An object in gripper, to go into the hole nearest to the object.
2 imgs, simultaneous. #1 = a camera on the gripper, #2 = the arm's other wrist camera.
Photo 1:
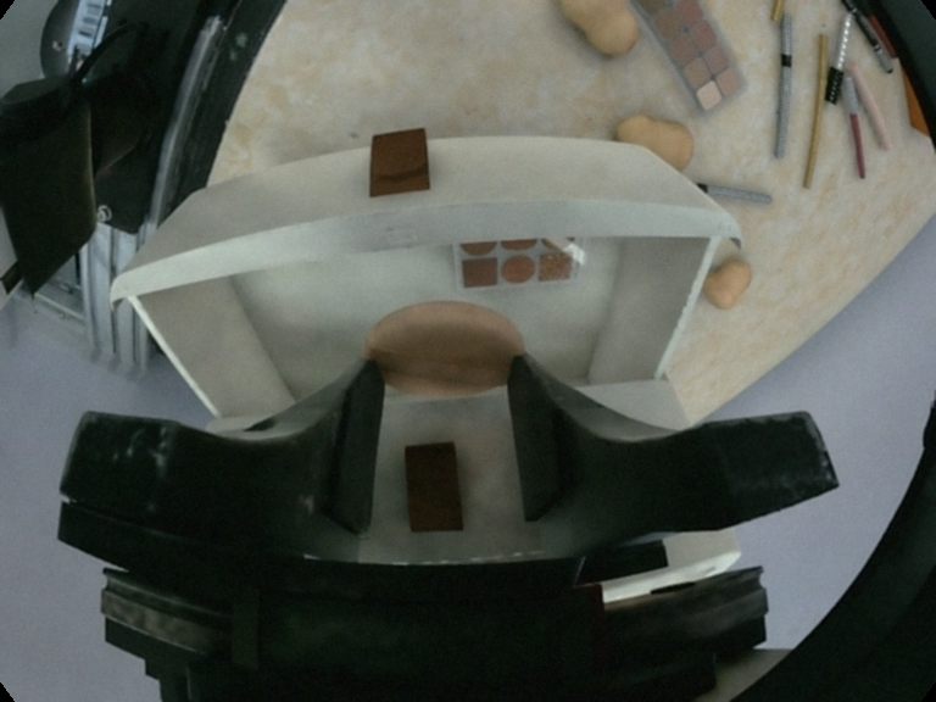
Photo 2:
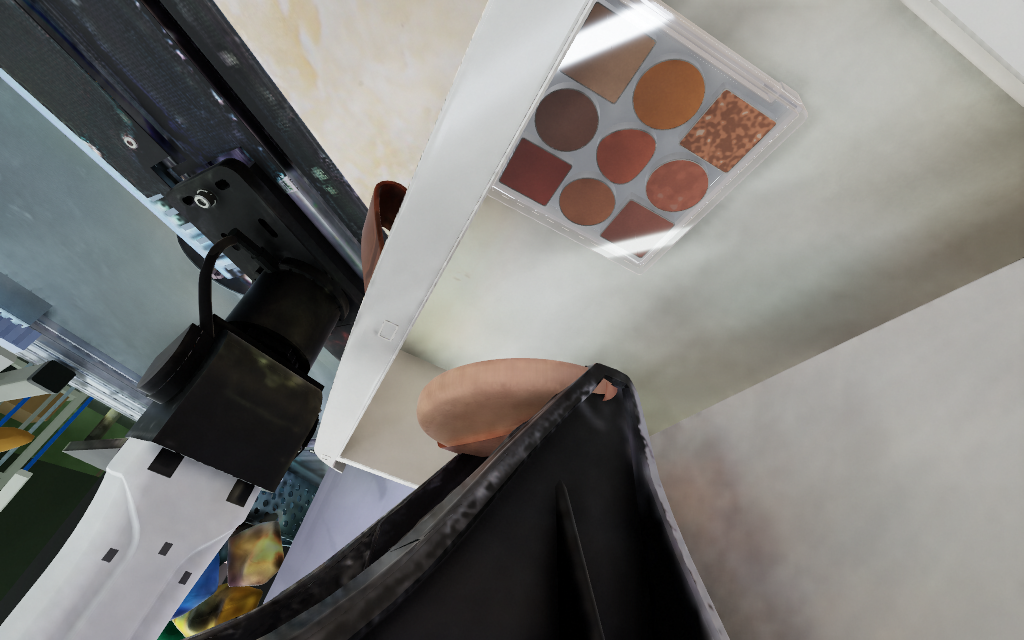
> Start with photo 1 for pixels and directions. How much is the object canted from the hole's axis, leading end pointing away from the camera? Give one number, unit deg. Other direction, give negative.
-12
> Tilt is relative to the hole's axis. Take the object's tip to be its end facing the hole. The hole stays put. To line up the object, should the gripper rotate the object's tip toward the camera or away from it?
Rotate the tip 12° away from the camera.
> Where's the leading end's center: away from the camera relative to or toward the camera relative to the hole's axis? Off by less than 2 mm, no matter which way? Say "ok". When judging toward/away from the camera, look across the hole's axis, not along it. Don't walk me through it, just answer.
Toward
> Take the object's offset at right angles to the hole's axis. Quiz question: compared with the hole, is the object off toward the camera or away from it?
Toward it
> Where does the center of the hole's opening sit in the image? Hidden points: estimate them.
[419, 339]
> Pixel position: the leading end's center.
[445, 345]
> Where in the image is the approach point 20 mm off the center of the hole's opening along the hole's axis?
[419, 378]
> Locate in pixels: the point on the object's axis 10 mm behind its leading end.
[445, 369]
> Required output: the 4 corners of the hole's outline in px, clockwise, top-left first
[135, 295], [711, 237], [653, 376], [221, 415]
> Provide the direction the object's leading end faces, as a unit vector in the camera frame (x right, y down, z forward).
[-0.04, -0.86, 0.51]
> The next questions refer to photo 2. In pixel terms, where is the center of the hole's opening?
[532, 392]
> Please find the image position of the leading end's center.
[525, 401]
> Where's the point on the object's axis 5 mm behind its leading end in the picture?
[524, 418]
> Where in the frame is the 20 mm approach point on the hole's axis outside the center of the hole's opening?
[520, 452]
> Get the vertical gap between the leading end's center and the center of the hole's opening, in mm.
11
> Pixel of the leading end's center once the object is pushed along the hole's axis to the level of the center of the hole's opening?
[531, 371]
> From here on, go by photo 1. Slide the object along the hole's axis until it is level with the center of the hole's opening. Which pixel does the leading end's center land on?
[443, 326]
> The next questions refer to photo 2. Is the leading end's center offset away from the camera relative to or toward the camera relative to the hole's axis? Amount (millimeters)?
12 mm toward
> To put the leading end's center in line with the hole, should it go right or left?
Right
